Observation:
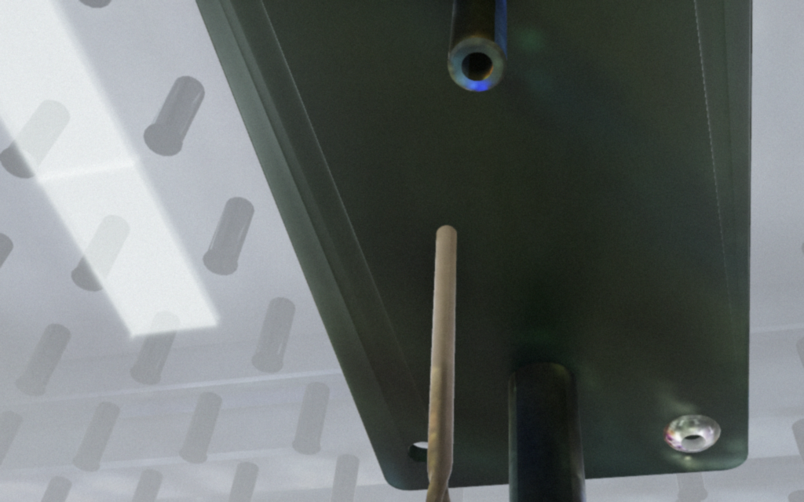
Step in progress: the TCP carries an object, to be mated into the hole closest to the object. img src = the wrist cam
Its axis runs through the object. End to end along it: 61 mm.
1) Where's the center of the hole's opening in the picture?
(477, 66)
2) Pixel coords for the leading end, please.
(446, 231)
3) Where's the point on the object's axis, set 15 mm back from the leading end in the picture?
(443, 347)
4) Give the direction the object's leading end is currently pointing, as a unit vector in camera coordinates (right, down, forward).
[0.05, -0.69, 0.73]
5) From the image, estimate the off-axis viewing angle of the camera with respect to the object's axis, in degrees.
42
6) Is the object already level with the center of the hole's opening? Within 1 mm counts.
no
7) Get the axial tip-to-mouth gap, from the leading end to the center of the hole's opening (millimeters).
23.7
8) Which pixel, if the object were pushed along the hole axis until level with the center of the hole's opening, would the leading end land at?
(456, 106)
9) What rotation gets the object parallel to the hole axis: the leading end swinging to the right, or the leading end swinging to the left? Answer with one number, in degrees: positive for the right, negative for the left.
2
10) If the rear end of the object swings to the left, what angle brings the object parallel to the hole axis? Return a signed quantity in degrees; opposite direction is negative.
2
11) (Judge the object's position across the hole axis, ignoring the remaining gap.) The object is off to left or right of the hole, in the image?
Left
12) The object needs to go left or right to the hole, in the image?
Right
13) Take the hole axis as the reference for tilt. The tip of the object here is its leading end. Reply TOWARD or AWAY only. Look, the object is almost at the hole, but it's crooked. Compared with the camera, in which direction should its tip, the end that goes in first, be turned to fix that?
AWAY
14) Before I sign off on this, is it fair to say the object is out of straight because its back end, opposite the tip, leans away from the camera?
Yes
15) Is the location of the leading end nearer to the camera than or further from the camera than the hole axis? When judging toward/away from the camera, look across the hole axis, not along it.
further
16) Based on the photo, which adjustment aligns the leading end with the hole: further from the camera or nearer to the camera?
nearer
